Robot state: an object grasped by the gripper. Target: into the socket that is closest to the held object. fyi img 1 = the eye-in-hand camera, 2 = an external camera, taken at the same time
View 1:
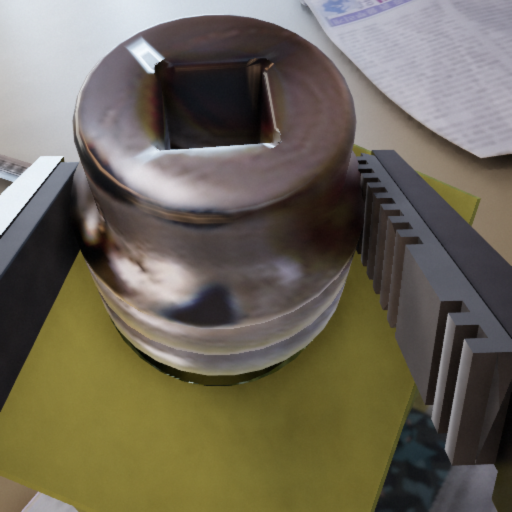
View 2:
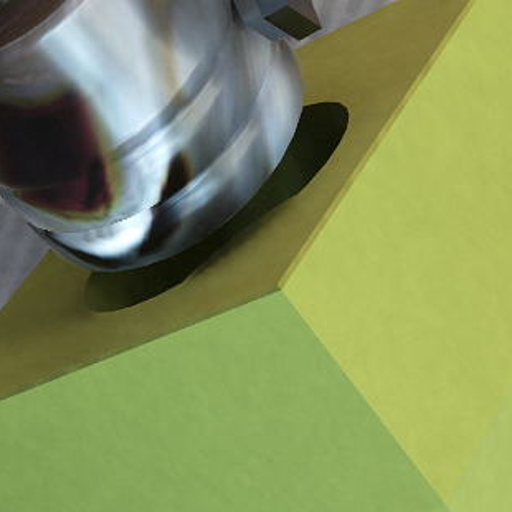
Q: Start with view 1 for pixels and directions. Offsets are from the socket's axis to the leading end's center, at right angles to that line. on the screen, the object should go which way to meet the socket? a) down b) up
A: b
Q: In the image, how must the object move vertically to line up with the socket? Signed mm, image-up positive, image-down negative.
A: +0.8 mm
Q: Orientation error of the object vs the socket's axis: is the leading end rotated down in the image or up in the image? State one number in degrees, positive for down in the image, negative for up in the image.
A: 20
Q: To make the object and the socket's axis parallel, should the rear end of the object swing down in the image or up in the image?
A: Down
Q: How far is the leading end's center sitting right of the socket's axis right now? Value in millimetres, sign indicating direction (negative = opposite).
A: 0.1
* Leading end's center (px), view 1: (222, 260)
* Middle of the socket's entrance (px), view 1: (220, 265)
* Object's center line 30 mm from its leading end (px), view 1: (217, 145)
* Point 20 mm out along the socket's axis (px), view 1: (224, 243)
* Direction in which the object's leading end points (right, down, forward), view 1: [-0.02, 0.52, 0.86]
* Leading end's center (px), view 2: (174, 150)
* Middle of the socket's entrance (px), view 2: (214, 204)
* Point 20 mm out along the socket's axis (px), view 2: (128, 91)
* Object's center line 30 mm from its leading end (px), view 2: (48, 5)
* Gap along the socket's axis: 9.3 mm
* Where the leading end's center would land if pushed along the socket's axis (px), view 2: (214, 202)
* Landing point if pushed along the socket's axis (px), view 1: (220, 269)
